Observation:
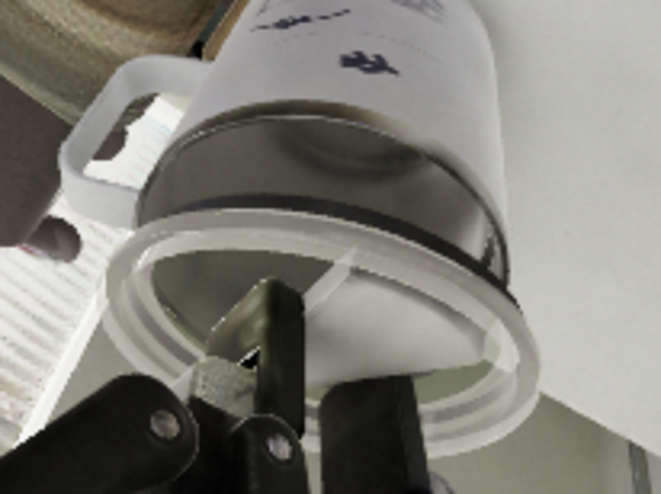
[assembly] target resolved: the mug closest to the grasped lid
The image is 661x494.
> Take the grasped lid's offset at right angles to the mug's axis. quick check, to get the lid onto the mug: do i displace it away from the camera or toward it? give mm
away from the camera, 5.4 mm
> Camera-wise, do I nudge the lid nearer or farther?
farther
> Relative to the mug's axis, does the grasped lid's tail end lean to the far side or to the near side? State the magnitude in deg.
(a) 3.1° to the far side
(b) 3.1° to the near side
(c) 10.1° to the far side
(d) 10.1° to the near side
c
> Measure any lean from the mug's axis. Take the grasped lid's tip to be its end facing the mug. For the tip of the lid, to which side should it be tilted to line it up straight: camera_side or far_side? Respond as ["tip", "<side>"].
["tip", "far_side"]
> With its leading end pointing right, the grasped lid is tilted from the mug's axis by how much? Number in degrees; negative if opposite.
1.7
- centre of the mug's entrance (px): (314, 276)
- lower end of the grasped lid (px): (321, 327)
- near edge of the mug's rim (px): (347, 126)
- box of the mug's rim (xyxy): [138, 121, 502, 385]
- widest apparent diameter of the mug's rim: 369 px
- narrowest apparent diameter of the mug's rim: 257 px
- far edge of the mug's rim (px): (290, 380)
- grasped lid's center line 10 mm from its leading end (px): (309, 369)
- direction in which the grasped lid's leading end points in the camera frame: [0.27, -0.67, 0.69]
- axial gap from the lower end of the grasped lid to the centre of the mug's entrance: 18.6 mm
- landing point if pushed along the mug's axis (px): (335, 265)
